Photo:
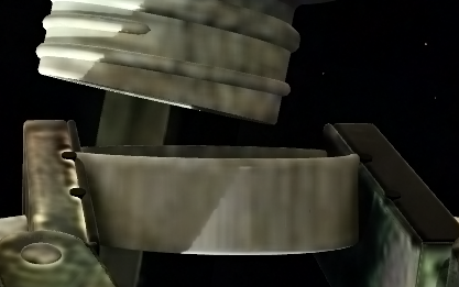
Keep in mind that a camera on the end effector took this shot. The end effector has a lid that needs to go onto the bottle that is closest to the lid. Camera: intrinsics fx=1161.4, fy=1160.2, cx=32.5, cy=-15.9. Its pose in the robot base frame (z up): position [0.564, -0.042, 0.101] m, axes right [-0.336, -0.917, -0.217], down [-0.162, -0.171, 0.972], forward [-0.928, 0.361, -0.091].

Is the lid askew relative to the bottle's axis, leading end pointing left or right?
Left

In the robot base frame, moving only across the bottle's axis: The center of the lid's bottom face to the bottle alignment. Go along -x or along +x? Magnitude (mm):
-x, 3.6 mm

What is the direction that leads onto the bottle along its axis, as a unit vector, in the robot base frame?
[0.00, 0.00, -1.00]

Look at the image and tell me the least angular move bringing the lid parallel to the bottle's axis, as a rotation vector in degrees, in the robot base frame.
[-11, 4, 0]

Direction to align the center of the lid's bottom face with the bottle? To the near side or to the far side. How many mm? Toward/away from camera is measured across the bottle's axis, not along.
Hard to tell from this view: probably between 2.0 mm to the near side and 19.0 mm to the far side. A closer look or another angle would help.

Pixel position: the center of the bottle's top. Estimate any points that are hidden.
[155, 98]

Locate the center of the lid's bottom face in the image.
[208, 151]

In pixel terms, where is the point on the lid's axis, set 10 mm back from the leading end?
[209, 225]

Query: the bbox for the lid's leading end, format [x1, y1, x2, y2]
[63, 145, 358, 159]

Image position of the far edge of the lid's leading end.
[205, 145]

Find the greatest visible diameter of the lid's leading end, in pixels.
295 px

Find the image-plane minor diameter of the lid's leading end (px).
13 px

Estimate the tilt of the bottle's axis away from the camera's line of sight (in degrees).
89 deg

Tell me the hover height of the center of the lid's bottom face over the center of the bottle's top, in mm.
5.6 mm

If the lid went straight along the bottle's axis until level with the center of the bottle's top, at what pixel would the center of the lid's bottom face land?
[216, 111]

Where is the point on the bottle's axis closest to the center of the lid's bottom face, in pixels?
[147, 136]

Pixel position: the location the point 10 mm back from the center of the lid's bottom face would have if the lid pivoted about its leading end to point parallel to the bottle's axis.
[193, 223]
